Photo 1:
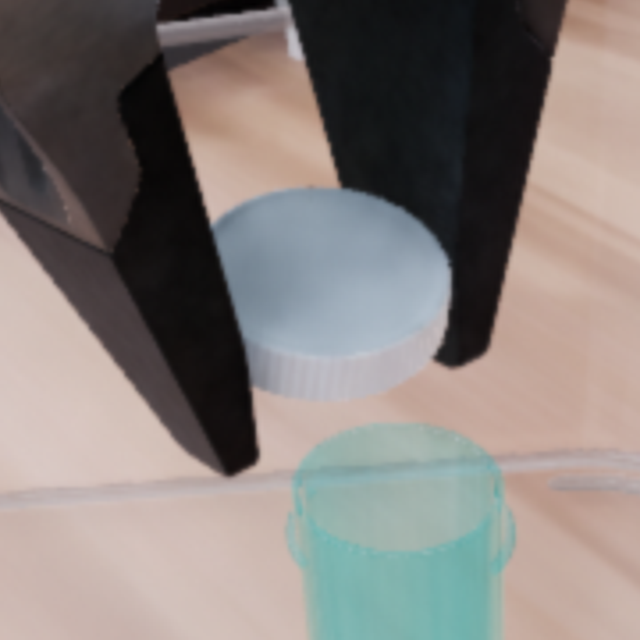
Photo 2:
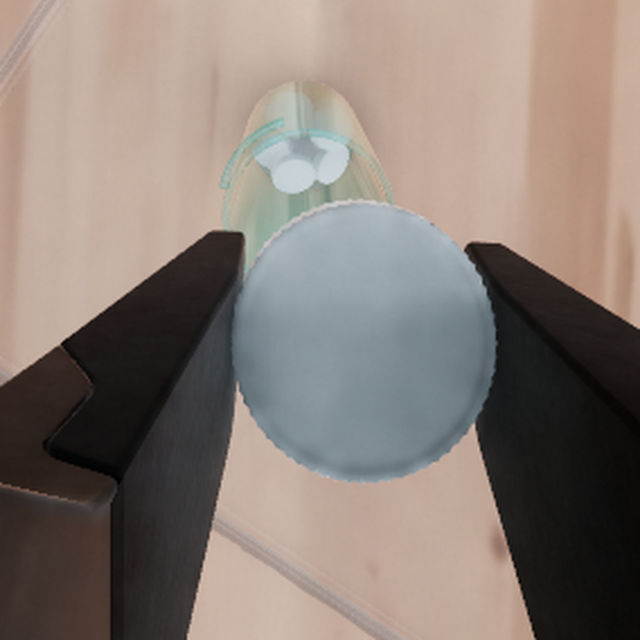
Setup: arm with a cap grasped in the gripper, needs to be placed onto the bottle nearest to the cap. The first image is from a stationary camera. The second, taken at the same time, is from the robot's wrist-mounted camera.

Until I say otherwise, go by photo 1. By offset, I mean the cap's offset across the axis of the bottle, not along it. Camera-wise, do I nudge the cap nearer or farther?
nearer
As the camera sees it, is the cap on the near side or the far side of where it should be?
the far side
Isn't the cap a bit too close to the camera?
No
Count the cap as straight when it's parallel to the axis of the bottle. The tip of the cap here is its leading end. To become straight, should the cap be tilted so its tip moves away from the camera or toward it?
It should be tilted so its tip moves toward the camera.
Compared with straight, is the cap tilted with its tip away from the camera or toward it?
It's tilted with its tip away from the camera.
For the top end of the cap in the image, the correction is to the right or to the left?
left
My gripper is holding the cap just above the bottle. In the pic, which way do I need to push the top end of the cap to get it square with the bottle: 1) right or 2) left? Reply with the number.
2
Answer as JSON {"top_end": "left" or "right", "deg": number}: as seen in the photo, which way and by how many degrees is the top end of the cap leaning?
{"top_end": "right", "deg": 6.5}
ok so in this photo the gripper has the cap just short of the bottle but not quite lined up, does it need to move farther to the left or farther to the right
farther to the right
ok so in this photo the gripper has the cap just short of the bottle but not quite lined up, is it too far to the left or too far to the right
too far to the left
